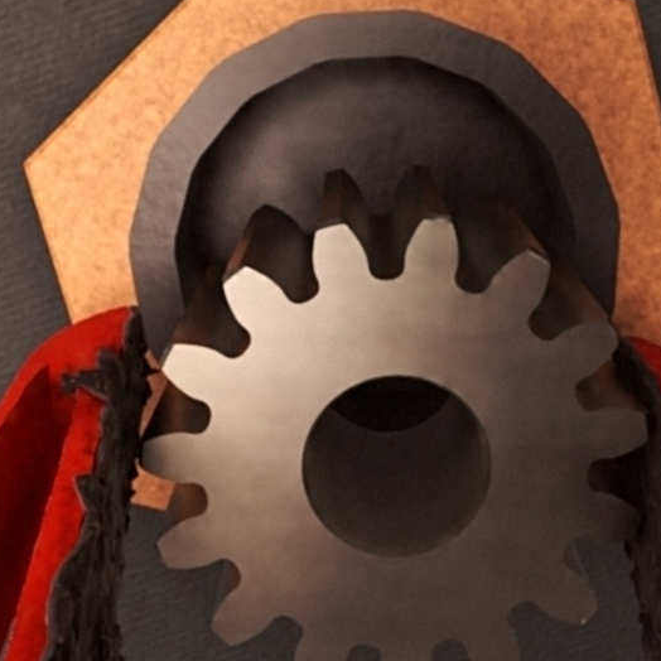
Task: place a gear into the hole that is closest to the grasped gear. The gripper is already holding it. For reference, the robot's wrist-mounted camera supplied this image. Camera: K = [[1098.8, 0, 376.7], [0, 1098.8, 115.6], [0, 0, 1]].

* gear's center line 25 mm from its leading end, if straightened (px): [398, 459]
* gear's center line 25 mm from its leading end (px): [396, 463]
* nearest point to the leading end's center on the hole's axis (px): [378, 271]
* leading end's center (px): [387, 362]
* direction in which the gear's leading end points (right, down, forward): [-0.02, -0.11, 0.99]
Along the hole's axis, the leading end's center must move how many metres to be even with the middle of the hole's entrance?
Unclear when looking along the axis: probably 0.0030 to 0.0160 m. A look from the side would help.
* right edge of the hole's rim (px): [575, 231]
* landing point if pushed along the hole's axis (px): [385, 340]
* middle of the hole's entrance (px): [376, 255]
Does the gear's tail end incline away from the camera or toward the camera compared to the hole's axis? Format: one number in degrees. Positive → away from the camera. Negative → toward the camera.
0.7
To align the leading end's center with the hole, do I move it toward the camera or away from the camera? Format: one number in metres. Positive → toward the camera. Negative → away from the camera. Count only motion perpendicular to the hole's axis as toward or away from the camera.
0.0097
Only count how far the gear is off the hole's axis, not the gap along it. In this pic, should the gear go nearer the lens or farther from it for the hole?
Nearer
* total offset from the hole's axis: 0.0097 m
